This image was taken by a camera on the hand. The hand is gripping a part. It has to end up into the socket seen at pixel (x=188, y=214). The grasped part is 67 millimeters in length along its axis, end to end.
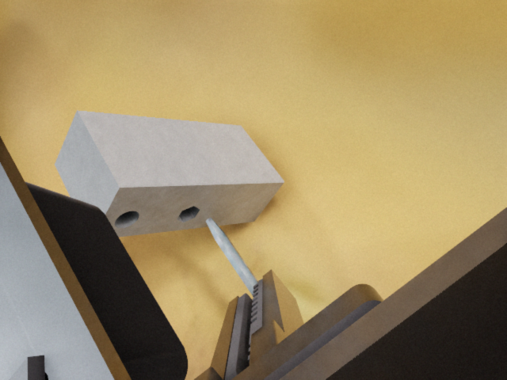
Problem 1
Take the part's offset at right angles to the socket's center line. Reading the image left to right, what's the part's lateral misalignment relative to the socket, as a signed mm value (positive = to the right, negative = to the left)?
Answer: +5 mm
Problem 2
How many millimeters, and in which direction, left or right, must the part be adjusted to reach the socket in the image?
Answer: 5 mm, left
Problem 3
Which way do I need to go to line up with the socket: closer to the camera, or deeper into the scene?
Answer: Closer to the camera.
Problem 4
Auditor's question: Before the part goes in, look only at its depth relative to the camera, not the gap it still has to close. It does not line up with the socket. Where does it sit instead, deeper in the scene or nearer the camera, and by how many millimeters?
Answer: Deeper in the scene, 8 mm
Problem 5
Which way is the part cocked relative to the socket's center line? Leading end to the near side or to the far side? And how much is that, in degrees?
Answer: Near side, 4.5°
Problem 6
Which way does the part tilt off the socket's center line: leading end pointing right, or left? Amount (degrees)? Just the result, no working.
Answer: Left, 1.4°
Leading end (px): (208,219)
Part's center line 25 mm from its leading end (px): (248,277)
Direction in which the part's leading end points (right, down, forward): [-0.55, -0.74, 0.39]
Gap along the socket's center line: 2 mm
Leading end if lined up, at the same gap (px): (190,217)
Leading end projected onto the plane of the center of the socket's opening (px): (206,216)
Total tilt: 4.7°
